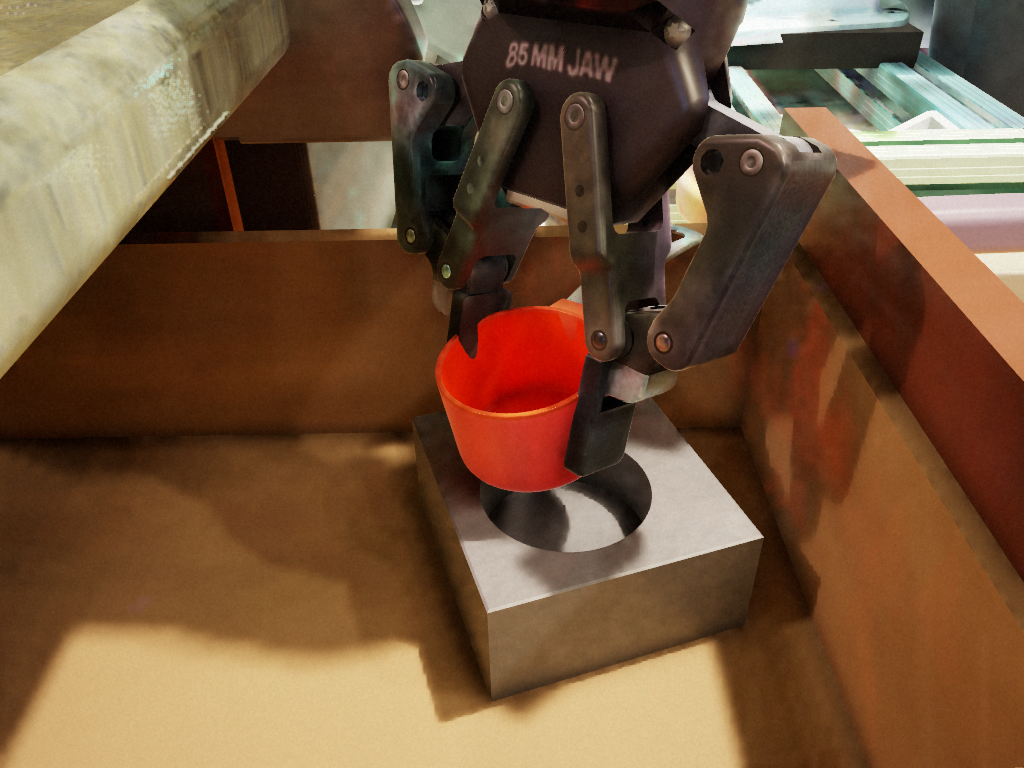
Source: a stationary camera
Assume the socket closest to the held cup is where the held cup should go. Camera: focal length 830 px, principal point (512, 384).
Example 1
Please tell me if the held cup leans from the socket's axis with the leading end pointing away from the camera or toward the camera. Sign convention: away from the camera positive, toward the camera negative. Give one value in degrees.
5
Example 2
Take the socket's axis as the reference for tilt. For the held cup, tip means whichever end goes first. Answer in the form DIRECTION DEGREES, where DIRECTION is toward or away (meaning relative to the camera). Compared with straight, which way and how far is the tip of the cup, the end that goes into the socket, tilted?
away 5
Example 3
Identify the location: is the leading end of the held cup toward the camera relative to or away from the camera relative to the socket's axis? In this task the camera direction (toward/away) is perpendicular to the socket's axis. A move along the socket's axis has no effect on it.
away
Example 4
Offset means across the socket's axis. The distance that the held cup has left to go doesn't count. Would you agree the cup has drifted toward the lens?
No
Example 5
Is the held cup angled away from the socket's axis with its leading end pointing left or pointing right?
right
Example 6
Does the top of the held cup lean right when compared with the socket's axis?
no
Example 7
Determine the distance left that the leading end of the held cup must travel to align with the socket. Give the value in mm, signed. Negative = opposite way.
-9.5
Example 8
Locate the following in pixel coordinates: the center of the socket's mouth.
(565, 488)
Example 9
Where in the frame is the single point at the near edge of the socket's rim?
(565, 552)
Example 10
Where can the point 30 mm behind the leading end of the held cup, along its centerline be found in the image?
(523, 370)
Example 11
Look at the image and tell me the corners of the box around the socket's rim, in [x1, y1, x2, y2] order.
[479, 435, 651, 552]
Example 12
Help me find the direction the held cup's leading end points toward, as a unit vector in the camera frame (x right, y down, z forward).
[0.16, 0.75, 0.64]
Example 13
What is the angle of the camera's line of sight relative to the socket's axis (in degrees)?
48°
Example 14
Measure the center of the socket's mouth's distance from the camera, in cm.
27.1 cm
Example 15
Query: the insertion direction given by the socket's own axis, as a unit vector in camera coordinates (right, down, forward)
[0.02, 0.82, 0.57]
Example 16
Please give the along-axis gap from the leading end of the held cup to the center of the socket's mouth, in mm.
9.6 mm
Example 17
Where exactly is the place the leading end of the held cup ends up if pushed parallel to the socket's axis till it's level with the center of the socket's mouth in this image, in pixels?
(536, 462)
